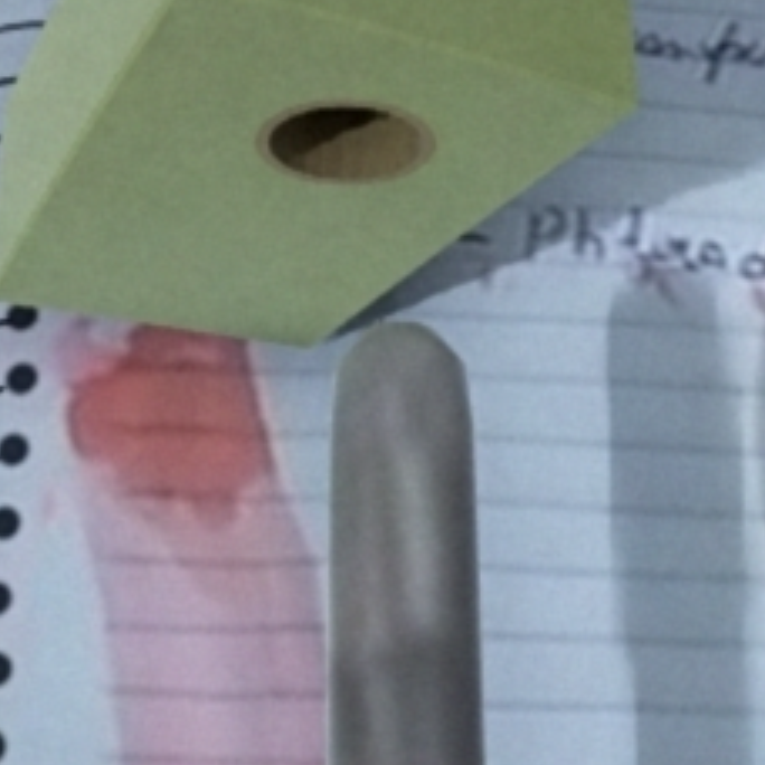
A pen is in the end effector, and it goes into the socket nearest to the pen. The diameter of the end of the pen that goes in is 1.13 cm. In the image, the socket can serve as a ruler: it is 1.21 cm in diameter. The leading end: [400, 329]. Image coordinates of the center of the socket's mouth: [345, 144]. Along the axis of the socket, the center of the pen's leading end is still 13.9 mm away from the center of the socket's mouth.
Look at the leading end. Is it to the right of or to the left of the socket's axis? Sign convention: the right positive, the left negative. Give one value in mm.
4
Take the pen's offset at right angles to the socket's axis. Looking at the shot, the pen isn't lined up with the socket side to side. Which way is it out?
Right
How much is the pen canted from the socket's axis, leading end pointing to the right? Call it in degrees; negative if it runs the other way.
-1
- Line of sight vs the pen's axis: 66°
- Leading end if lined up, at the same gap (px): [342, 304]
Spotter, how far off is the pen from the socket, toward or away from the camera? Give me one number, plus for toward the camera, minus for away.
-5 mm
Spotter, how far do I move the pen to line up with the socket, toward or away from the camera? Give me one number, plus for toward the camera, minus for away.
+5 mm
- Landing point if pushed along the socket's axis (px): [400, 175]
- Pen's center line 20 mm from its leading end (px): [403, 574]
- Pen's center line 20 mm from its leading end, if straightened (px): [399, 576]
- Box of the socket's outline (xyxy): [267, 105, 423, 179]
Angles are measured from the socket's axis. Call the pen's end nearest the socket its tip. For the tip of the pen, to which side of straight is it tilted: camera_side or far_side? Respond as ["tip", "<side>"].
["tip", "far_side"]
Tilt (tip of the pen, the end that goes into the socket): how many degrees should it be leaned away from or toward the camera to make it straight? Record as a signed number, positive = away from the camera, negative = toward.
-2°
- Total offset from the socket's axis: 7 mm
